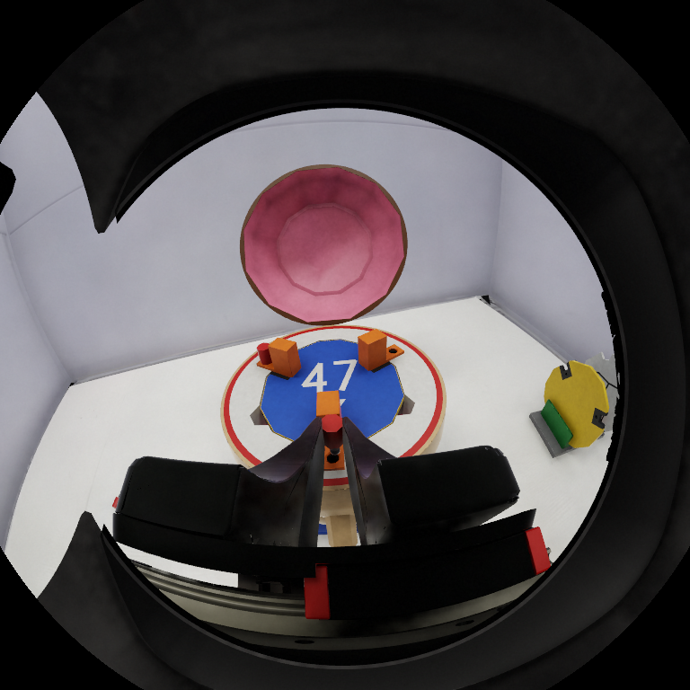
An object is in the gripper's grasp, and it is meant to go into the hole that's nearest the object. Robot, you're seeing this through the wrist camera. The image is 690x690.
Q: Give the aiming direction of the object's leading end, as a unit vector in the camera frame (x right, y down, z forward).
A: [0.04, 0.81, 0.59]

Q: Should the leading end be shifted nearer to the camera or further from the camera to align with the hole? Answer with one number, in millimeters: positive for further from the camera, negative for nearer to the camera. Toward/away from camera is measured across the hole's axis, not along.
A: 0.7

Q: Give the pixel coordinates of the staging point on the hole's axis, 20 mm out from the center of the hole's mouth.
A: (329, 439)

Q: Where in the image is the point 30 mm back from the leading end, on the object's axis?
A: (331, 424)

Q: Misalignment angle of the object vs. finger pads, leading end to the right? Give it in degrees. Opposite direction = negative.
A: 0

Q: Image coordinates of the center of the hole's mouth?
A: (332, 457)

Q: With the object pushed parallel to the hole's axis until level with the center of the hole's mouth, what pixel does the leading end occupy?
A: (336, 457)

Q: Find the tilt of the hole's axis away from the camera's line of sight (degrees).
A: 32°

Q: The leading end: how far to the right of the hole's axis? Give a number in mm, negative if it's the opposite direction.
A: 2.1

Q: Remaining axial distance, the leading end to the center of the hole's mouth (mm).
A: 4.8 mm

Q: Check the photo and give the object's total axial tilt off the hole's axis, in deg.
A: 2°
